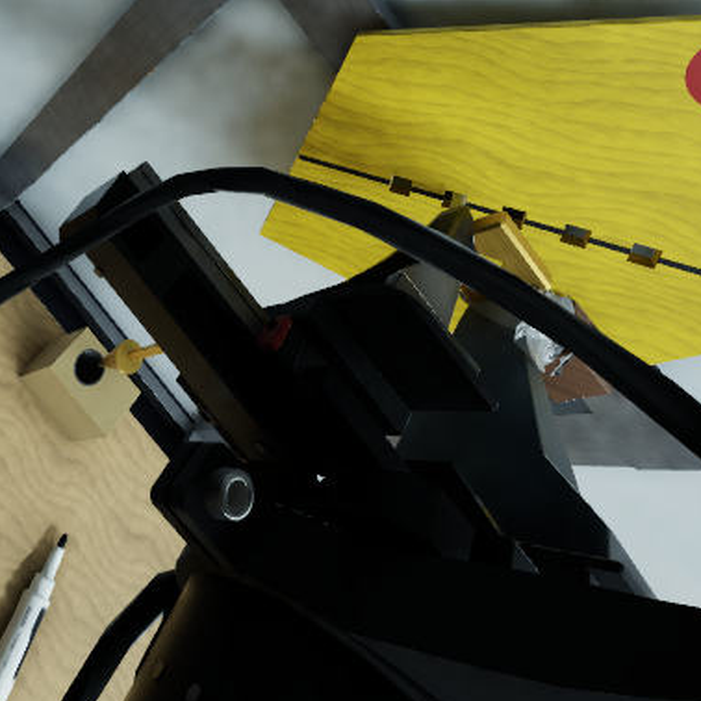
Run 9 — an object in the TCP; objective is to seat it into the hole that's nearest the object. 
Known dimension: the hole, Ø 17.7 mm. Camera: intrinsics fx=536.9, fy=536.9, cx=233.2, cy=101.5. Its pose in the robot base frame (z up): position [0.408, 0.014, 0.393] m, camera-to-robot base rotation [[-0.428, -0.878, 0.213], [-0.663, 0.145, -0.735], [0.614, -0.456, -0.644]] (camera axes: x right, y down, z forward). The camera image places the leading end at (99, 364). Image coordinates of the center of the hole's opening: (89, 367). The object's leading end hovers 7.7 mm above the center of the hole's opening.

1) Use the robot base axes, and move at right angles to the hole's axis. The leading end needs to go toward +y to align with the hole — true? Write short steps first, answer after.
Move toward the bottom of the picture ≈ 0.0 mm, along [-0.98, 0.21, 0.00]
Move away from the viewer ≈ -2.3 mm, along [-0.21, -0.98, 0.00]
y: 0.0 × 0.21 + -2.3 × -0.98 = 2.3 mm
=> yes
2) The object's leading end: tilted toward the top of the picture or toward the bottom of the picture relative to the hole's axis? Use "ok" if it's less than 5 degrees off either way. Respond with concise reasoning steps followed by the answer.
Leading end at (99, 364)
50 mm back along its center line: (145, 351)
If it were straight, that would be at (143, 350)
The difference has a component of 1.9 px toward the bottom of the picture
At about 2.1 px/mm, that's 1.9 / 2.1 = 0.9 mm
Its rear end leans asin(0.9 / 50) = 1° that way, so its leading end points toward the top of the picture
=> ok
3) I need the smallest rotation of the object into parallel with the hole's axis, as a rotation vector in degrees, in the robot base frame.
[-1, 1, 0]
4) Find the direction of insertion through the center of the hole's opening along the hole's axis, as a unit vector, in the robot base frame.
[0.00, 0.00, -1.00]
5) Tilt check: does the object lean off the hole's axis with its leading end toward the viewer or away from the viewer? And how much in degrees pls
toward, 1 degree
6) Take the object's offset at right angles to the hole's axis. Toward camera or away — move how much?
2.3 mm toward the camera.
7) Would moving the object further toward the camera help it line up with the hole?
Yes
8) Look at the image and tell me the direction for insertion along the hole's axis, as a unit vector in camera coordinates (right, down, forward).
[-0.61, 0.46, 0.64]
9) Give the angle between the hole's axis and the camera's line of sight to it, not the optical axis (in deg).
26 degrees
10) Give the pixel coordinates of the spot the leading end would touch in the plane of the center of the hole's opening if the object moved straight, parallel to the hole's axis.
(93, 366)
